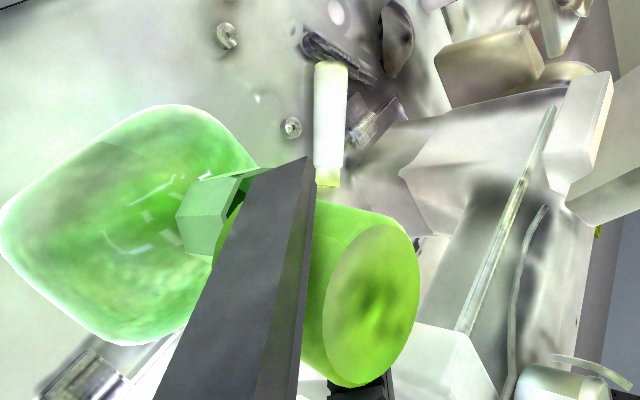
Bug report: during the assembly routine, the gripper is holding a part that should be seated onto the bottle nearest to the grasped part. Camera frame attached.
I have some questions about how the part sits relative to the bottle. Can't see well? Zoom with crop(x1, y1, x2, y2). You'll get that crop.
crop(150, 110, 440, 400)
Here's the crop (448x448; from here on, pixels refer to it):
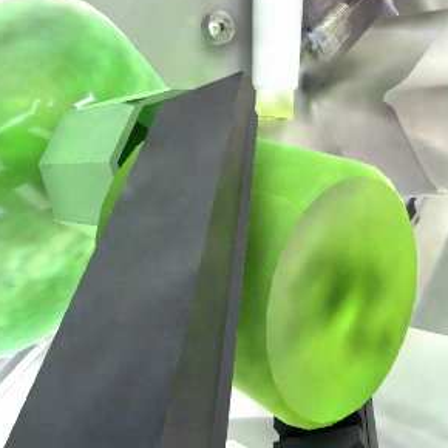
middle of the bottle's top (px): [187, 168]
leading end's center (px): [193, 228]
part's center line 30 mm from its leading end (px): [336, 271]
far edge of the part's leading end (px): [271, 229]
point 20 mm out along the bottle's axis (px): [264, 167]
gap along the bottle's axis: 7 mm
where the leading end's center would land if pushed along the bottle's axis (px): [168, 225]

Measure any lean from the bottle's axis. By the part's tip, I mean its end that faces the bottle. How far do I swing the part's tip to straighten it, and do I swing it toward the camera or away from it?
2°, away from the camera

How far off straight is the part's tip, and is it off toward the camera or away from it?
2°, toward the camera

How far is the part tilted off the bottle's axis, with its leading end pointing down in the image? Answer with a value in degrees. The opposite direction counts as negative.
-6

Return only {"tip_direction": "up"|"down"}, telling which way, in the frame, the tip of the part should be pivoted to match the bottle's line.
{"tip_direction": "down"}

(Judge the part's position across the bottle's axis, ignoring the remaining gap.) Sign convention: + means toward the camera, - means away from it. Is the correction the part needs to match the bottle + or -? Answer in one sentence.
The correction is -.
